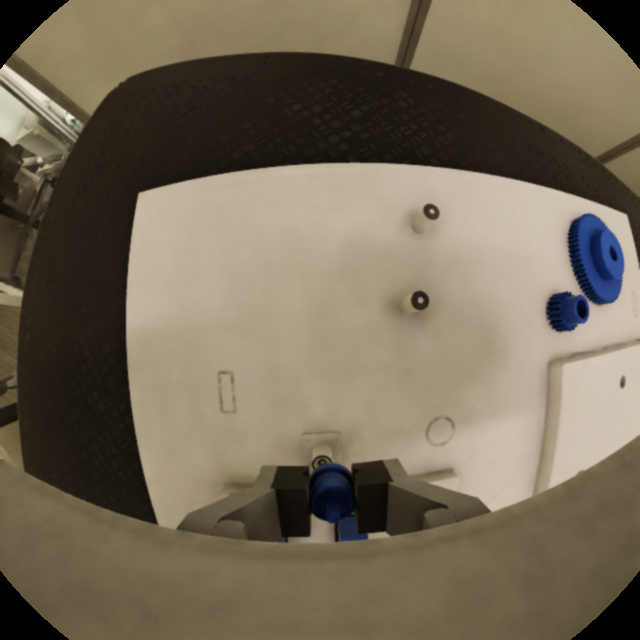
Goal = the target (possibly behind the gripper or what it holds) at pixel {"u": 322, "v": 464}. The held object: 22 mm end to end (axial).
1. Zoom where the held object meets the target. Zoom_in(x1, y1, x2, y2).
zoom_in(260, 400, 400, 540)
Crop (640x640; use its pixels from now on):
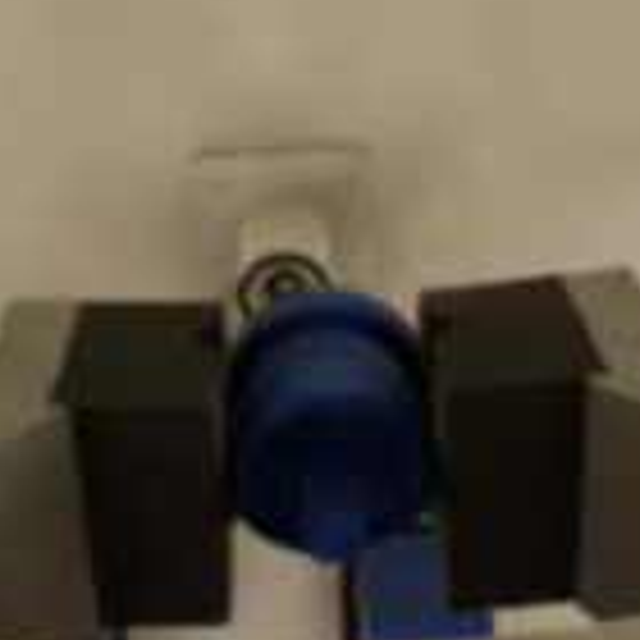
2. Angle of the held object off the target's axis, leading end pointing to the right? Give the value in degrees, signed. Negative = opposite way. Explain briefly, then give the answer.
Leading end at (324, 371)
20 mm back along its center line: (334, 525)
If it were straight, that would be at (334, 524)
The difference has a component of 0.1 px to the left
At about 16.99 px/mm, that's 0.1 / 16.99 = 0.0 mm
Its rear end leans asin(0.0 / 20) = 0° that way
Answer: 0
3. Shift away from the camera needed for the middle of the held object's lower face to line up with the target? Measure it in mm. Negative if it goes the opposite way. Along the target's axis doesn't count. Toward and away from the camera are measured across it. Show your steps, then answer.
Leading end at (324, 371), target at (284, 297)
Gap along the axis ≈ 20.2 mm
Pushed straight on, it lands at (318, 263)
Its miss has a component of 32.6 px nearer to the camera
Scale that way ≈ 9.88 px/mm
Offset = 32.6 / 9.88 = 3.3 mm
Answer: 3.3
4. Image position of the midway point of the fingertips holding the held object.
(324, 370)
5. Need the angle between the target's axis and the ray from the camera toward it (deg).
26°
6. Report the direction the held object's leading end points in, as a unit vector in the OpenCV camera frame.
[0.01, 0.06, 1.00]
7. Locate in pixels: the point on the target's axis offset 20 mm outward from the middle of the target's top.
(285, 408)
